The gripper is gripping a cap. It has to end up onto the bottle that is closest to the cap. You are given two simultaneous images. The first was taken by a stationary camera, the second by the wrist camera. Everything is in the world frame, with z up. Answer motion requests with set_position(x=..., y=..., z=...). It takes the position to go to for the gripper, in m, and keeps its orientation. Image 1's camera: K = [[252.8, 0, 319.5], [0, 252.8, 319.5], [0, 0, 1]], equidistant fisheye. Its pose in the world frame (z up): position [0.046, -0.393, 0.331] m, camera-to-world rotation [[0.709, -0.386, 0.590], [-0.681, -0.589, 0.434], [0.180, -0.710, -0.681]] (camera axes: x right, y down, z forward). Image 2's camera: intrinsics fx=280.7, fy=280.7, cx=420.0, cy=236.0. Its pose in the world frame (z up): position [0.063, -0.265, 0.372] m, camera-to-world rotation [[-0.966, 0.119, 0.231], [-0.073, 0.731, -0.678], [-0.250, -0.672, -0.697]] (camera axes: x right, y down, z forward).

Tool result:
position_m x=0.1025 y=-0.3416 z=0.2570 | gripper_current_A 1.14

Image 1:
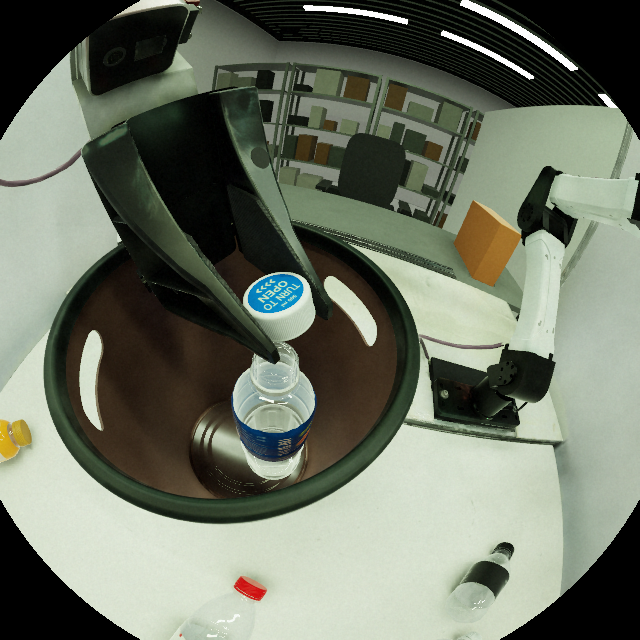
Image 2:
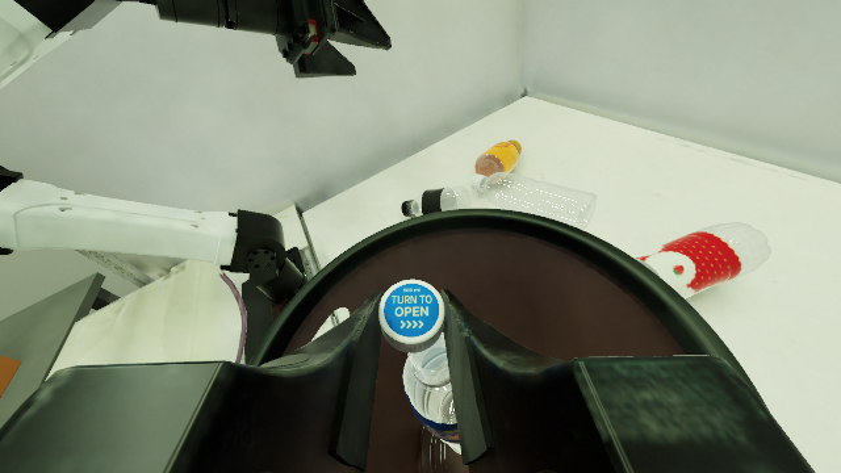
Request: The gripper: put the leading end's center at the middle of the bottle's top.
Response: set_position(x=0.1018, y=-0.3402, z=0.2243)
